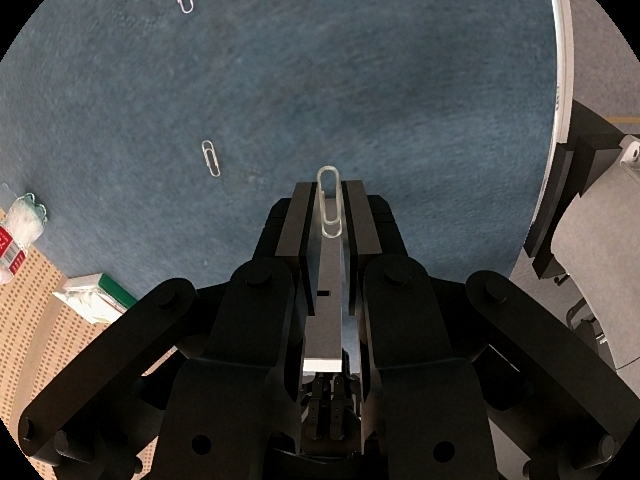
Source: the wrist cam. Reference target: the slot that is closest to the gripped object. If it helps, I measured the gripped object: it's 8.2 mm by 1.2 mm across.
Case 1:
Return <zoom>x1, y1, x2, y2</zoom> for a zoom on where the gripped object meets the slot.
<zoom>240, 130, 430, 320</zoom>
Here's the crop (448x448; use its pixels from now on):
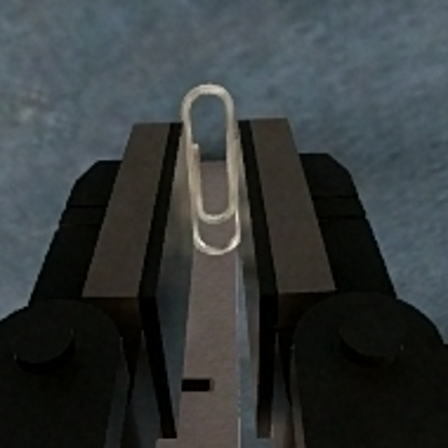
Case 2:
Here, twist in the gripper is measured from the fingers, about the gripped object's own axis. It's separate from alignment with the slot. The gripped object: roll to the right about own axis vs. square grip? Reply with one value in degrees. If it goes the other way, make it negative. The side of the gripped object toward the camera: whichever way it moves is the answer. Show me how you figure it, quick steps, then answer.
Across its leading end, its midline runs from (199, 255) to (238, 250)
Square in the fingers, that would run from (198, 253) to (238, 252)
So it's rolled about 10° to the right
So: 10
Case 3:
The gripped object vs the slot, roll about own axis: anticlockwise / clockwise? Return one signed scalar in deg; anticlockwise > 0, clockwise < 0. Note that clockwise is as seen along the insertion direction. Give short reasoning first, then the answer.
Across its leading end, its midline runs from (199, 255) to (238, 250)
Matched to the slot, that would run from (198, 253) to (238, 252)
So it's rolled about 11° anticlockwise
So: 11
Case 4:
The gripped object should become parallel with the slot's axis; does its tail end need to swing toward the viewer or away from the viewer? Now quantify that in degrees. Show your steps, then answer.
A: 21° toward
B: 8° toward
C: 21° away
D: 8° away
Leading end at (218, 253)
20 mm back along its center line: (212, 140)
If it were straight, that would be at (214, 151)
The difference has a component of 12.0 px away from the viewer
At about 4.27 px/mm, that's 12.0 / 4.27 = 2.8 mm
Its tail end leans asin(2.8 / 20) = 8° that way, so its leading end points toward the viewer
So: B
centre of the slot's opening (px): (187, 385)
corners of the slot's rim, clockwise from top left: (163, 378), (211, 378), (210, 391), (162, 391)
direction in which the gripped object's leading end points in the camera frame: [0.07, 0.78, 0.63]
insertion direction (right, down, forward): [0.07, 0.68, 0.73]
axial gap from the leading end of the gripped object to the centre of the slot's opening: 39.5 mm
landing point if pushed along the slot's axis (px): (223, 382)
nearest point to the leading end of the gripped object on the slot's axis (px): (170, 256)
